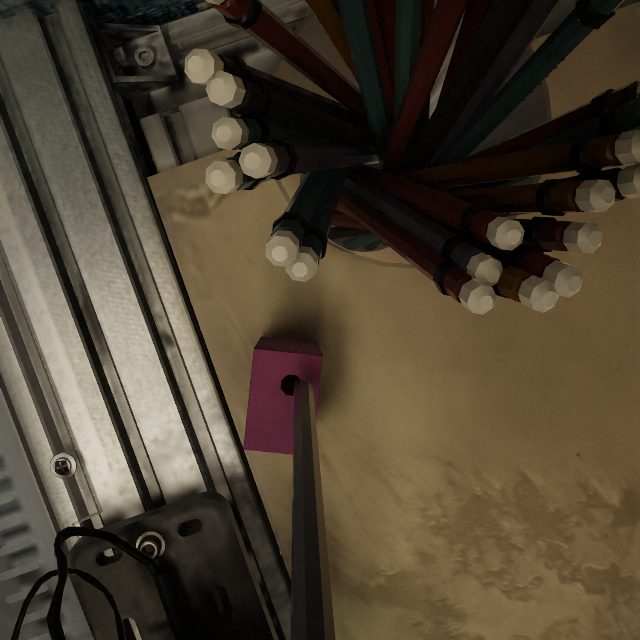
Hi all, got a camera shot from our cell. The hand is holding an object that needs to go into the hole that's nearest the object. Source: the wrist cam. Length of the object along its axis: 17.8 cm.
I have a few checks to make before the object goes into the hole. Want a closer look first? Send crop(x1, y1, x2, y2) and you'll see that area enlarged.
crop(250, 340, 350, 440)
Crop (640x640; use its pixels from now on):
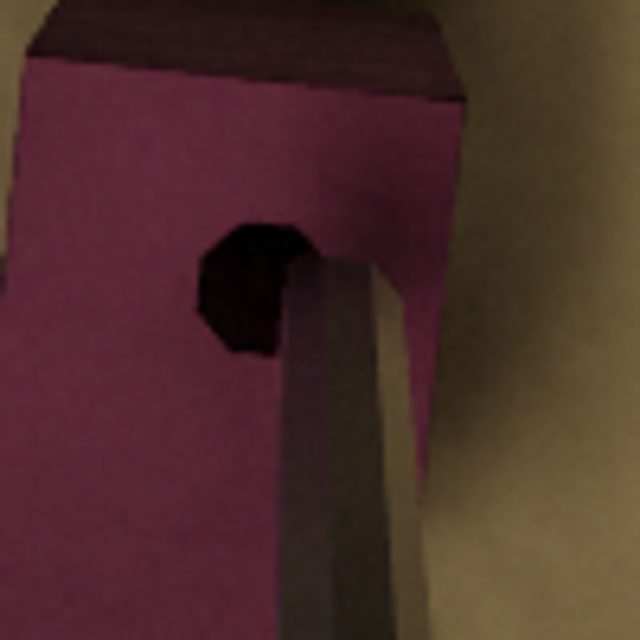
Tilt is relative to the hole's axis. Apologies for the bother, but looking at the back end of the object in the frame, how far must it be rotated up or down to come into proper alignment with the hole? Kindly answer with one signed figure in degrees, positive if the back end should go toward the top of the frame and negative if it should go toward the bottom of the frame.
+7°
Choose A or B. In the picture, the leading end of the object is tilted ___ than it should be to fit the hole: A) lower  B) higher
B
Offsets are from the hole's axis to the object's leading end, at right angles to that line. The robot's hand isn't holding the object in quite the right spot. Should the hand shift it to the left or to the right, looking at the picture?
It should shift it to the left.
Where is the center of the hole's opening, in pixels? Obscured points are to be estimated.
[264, 289]
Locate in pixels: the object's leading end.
[340, 312]
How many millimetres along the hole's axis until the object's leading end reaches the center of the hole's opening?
Can't tell exactly when looking along the axis: about 0 to 22 mm. A look from the side would settle it.
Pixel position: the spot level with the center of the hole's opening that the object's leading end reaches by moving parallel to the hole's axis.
[338, 291]
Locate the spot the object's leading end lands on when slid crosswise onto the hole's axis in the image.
[263, 310]
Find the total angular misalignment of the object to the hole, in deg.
7
